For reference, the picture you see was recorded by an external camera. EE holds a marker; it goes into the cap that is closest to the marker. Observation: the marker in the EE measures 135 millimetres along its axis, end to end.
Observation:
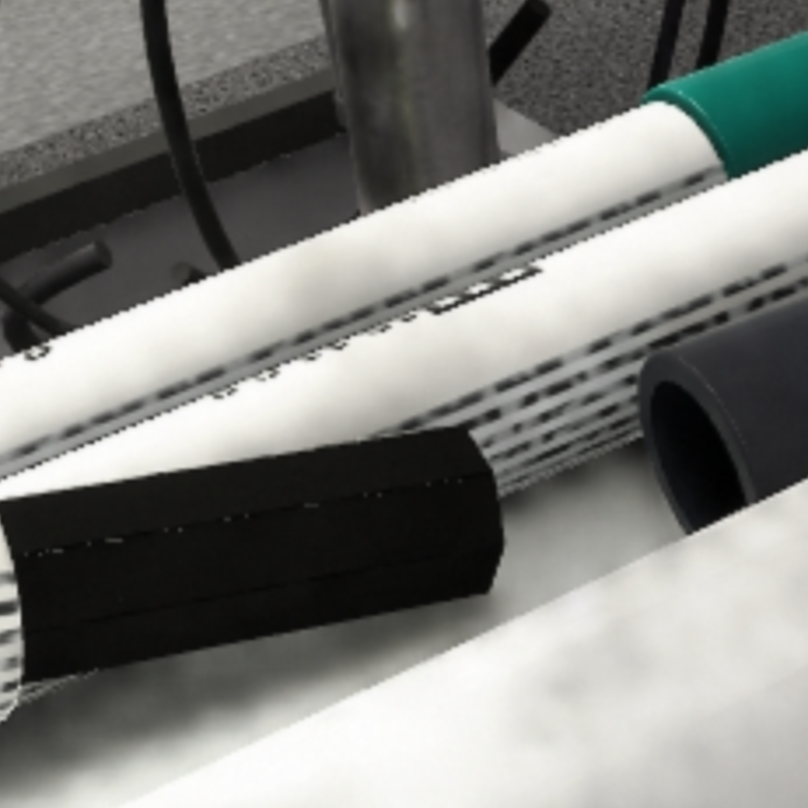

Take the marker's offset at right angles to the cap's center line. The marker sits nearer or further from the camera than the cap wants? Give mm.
Nearer, 2.9 mm.
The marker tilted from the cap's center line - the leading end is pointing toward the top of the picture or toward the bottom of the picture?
down
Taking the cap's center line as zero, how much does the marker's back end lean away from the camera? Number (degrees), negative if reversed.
-12
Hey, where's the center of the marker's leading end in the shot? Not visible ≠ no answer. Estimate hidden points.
(460, 508)
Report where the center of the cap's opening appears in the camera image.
(702, 469)
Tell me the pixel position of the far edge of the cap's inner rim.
(671, 480)
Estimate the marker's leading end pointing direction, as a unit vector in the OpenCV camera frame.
[0.91, -0.11, 0.40]
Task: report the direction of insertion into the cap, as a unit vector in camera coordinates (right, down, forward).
[0.91, -0.33, 0.25]
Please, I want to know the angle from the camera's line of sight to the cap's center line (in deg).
69 deg
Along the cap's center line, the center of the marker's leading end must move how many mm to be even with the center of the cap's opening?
20.5 mm
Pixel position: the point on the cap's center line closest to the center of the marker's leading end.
(472, 563)
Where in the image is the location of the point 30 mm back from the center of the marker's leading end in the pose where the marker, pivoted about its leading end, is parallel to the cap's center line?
(97, 655)
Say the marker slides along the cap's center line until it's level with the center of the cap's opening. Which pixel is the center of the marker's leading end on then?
(693, 414)
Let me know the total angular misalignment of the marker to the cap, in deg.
16 deg
